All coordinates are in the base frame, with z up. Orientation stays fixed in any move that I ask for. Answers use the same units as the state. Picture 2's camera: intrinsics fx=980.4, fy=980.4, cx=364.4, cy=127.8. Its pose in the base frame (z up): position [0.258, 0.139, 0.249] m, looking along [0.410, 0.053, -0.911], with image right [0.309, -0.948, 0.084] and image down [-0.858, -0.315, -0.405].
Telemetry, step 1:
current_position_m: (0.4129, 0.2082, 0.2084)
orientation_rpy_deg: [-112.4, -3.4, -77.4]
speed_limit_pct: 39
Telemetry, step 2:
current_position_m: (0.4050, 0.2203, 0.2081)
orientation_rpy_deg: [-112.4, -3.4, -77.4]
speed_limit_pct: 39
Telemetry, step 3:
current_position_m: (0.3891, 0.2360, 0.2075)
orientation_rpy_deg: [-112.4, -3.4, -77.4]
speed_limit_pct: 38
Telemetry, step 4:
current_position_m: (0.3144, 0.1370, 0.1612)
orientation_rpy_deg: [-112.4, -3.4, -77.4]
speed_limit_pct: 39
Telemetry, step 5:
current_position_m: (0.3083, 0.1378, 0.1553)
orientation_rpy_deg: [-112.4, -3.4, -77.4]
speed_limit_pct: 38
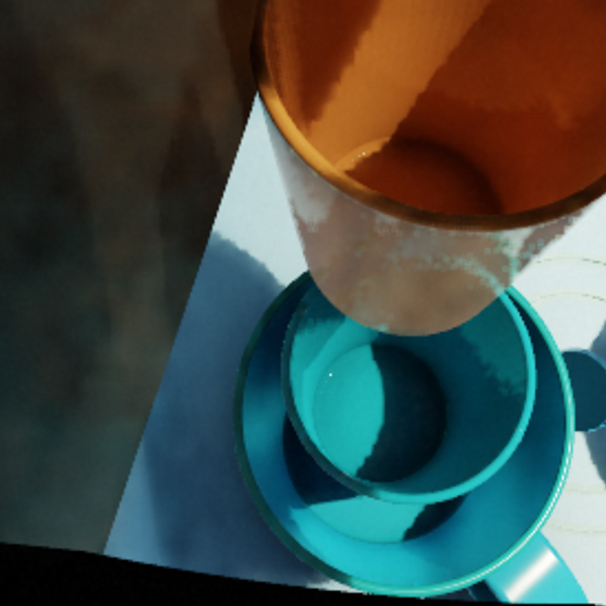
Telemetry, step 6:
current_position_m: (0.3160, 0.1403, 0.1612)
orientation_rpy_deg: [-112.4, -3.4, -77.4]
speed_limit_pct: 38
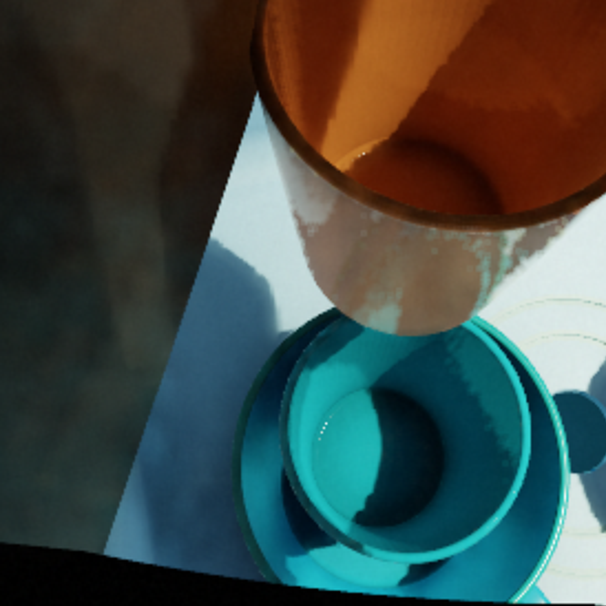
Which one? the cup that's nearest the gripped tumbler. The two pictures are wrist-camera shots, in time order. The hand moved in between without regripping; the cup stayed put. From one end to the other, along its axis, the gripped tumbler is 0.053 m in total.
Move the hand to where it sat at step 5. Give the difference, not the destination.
(-0.0077, -0.0025, -0.0059)

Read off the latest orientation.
[-112.4, -3.4, -77.4]
